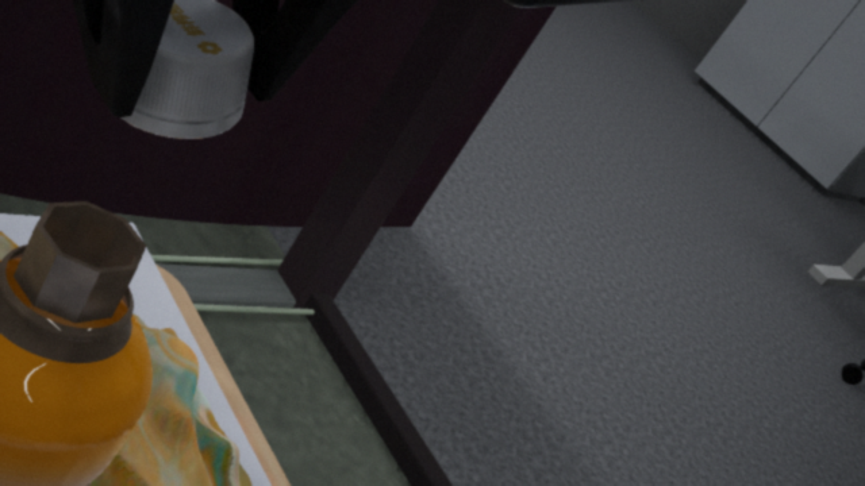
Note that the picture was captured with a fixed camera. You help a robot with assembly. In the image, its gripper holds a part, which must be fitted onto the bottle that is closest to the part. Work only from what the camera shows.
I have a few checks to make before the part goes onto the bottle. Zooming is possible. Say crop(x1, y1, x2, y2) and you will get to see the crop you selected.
crop(0, 0, 370, 370)
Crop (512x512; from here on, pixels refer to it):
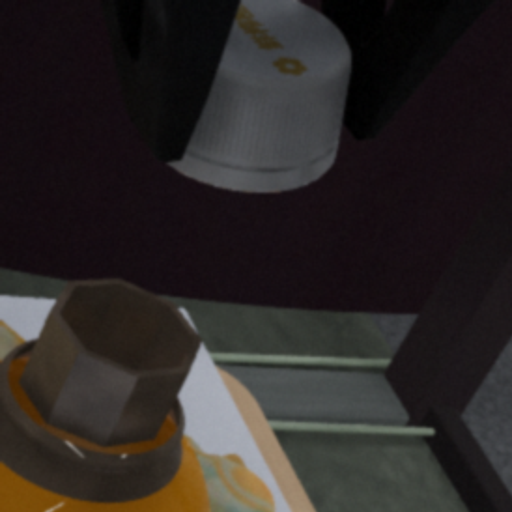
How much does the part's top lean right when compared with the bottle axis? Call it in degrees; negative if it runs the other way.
-13
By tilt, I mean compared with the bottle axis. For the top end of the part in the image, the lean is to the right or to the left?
left
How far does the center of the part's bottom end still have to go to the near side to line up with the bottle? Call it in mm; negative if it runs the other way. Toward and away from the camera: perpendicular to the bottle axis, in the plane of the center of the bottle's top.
10
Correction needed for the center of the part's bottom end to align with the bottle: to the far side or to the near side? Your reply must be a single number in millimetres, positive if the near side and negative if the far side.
10
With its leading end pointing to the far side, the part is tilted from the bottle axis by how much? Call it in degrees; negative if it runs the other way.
8
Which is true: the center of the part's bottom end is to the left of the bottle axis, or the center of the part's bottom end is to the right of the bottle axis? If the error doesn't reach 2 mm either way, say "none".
right
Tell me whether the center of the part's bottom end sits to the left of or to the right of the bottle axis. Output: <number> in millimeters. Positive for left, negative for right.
-3
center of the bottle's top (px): (128, 326)
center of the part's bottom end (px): (240, 135)
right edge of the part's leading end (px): (334, 161)
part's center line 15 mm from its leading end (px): (252, 56)
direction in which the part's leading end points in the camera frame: [-0.29, 0.74, 0.61]
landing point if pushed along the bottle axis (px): (158, 304)
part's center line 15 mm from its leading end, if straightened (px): (277, 59)
